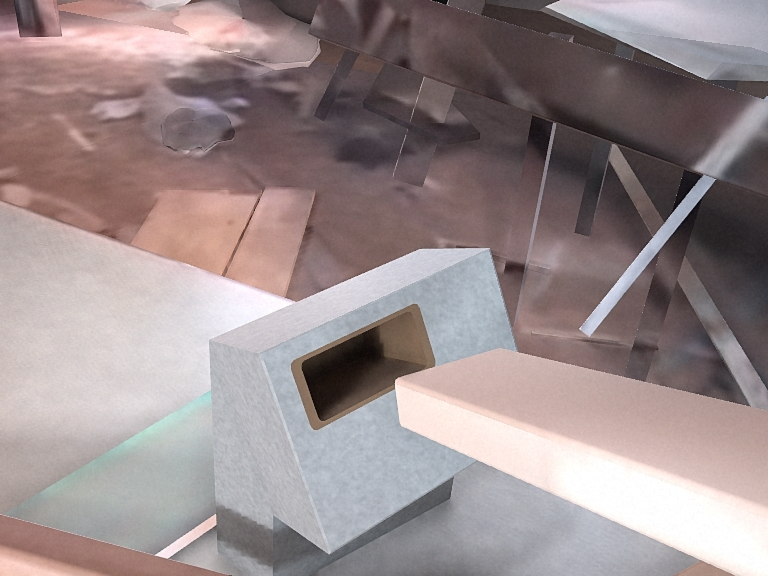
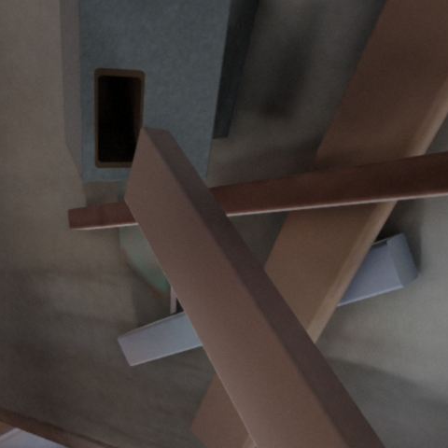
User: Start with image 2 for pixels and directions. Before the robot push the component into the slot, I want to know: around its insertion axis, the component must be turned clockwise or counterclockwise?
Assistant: Counterclockwise

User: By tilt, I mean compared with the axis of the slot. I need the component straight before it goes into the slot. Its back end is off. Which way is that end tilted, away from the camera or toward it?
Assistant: Away from the camera.

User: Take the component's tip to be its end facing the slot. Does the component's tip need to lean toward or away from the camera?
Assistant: It needs to lean away from the camera.

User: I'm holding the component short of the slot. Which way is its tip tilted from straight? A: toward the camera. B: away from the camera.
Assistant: A
